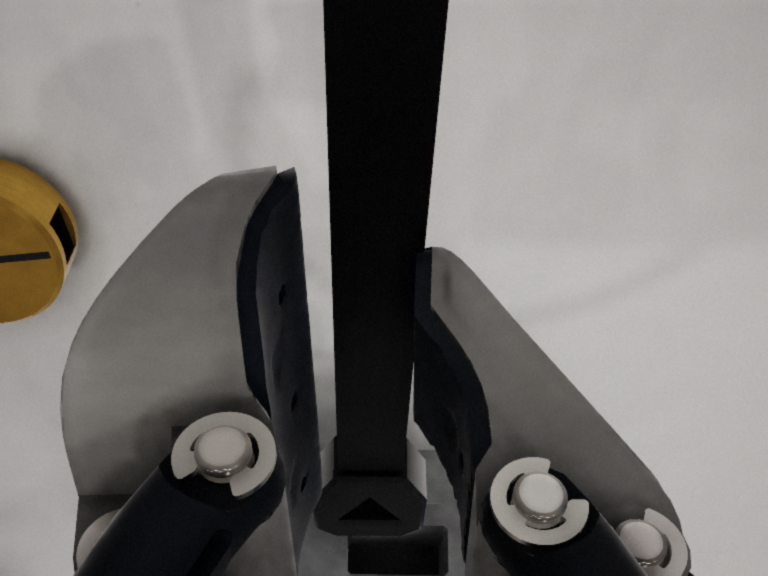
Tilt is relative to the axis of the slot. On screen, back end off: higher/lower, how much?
Higher, 11°
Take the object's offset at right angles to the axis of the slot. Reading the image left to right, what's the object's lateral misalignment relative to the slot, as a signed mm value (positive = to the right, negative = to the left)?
-7 mm
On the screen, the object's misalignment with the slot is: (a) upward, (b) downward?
(a) upward
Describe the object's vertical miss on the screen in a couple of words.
Too far up
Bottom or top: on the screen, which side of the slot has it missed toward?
top
